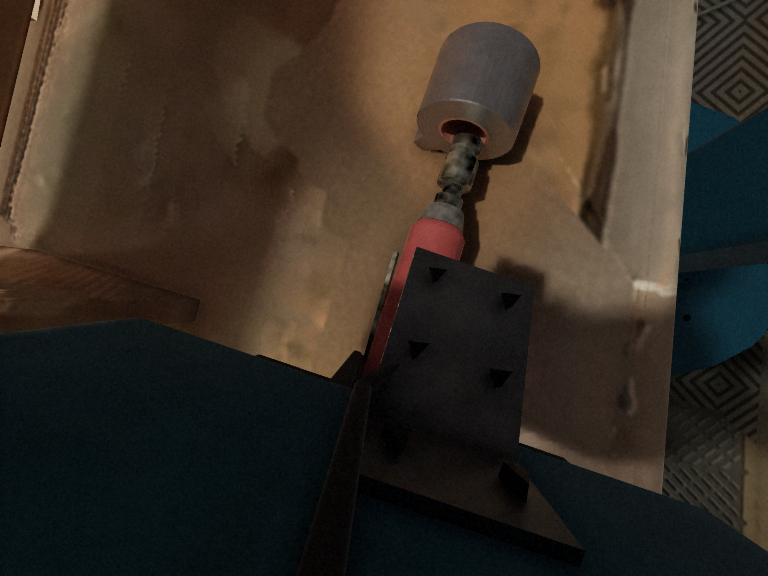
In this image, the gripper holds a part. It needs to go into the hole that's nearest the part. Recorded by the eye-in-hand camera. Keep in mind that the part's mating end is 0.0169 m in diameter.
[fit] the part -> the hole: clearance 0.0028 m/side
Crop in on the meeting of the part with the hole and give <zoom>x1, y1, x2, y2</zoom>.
<zoom>370, 80, 560, 270</zoom>
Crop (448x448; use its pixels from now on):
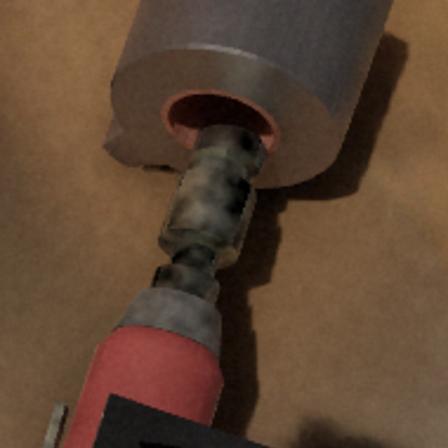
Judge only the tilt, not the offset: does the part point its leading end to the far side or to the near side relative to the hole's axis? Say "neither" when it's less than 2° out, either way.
Far side
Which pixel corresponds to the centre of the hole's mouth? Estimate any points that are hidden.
[219, 128]
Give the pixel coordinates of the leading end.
[231, 143]
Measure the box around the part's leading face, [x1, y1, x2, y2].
[196, 119, 267, 164]
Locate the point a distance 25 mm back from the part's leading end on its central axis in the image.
[195, 253]
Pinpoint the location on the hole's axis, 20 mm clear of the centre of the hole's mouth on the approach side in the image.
[187, 219]
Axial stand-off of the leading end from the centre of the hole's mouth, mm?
1.8 mm
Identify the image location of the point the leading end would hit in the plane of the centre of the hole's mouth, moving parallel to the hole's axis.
[234, 135]
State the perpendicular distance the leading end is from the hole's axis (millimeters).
3.5
